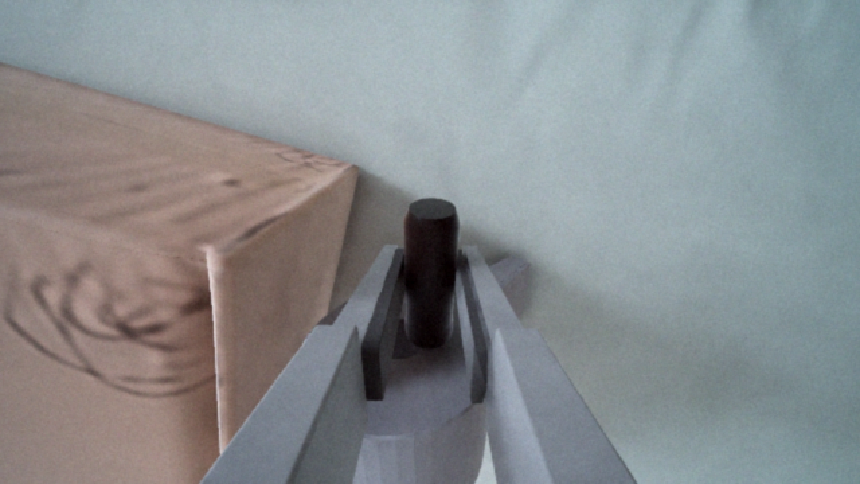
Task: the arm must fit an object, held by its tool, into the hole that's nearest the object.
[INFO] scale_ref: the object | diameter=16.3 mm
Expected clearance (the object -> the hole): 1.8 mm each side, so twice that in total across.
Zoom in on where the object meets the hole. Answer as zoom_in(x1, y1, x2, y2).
zoom_in(290, 200, 560, 470)
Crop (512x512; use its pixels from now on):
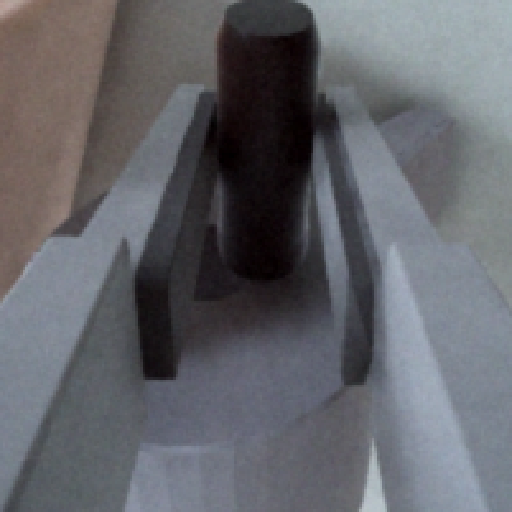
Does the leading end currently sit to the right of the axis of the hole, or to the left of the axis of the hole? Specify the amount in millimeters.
10 mm right
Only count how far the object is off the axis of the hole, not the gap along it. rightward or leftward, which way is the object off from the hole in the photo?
rightward
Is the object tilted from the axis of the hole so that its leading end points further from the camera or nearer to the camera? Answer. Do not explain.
further
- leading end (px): (262, 242)
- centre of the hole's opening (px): (208, 259)
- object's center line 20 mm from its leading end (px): (264, 163)
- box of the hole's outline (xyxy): [154, 224, 260, 301]
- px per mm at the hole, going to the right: 5.3
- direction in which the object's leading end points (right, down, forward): [-0.02, 0.83, 0.56]
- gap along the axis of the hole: 4 mm
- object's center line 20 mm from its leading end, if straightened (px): (263, 148)
